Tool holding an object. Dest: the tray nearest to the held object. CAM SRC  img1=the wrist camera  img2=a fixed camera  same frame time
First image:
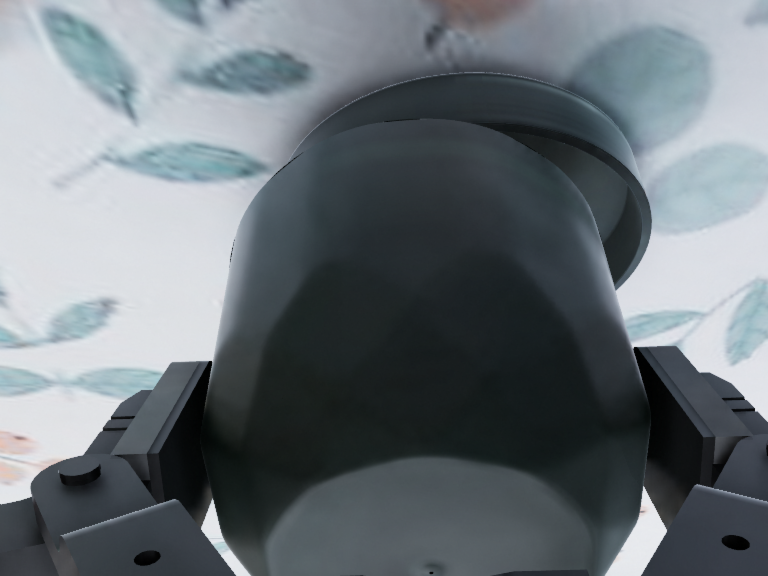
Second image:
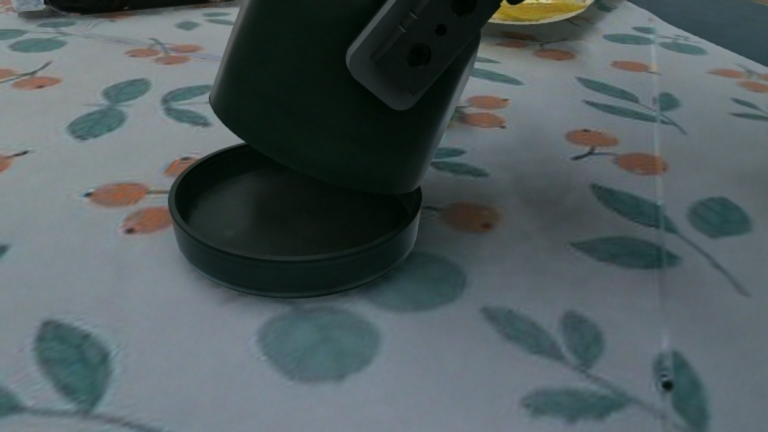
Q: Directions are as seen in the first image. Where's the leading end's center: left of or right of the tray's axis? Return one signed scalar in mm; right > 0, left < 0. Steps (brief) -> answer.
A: Leading end at (416, 291), tray at (460, 256)
Gap along the axis ≈ 14.9 mm
Pushed straight in, it lands at (413, 234)
Its miss has a component of 45.1 px left
Scale that way ≈ 4.55 px/mm
Offset = 45.1 / 4.55 = 9.9 mm
=> -9.9

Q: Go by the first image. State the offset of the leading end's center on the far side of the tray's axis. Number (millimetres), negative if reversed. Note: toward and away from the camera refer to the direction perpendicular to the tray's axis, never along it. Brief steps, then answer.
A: The first image: leading end at (416, 291), tray at (460, 256)
The second image: leading end at (321, 133), tray at (298, 187)
Let g be the gap along the axis, d the offset away from the first image's camera, and s the offset to the right in the first image
s ≈ -9.9 mm
In the first image it looks 6.4 mm out along the axis: 0.82 g + 0.58 d + 0.02 s = 6.4
In the second image it looks 8.2 mm across the axis (right is positive): -0.99 d + 0.14 s = 8.2
Solving: g = 14.9 mm, d = -9.7 mm
=> -9.7

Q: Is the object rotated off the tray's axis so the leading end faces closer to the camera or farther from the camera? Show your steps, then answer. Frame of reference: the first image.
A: If it were straight, the object would be seen about 57° from end-on
It's seen about 36° from end-on
Its tail end leans 57 - 36 = 21° closer to the camera, so its leading end points farther from the camera
=> Farther

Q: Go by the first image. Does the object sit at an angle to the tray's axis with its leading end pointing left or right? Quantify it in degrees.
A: Left, 1°
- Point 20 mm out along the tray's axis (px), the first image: (467, 333)
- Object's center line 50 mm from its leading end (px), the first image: (426, 475)
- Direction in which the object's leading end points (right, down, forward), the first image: [0.00, -0.58, 0.82]
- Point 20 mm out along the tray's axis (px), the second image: (296, 133)
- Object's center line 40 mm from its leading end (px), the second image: (366, 21)
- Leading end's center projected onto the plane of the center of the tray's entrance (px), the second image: (321, 171)
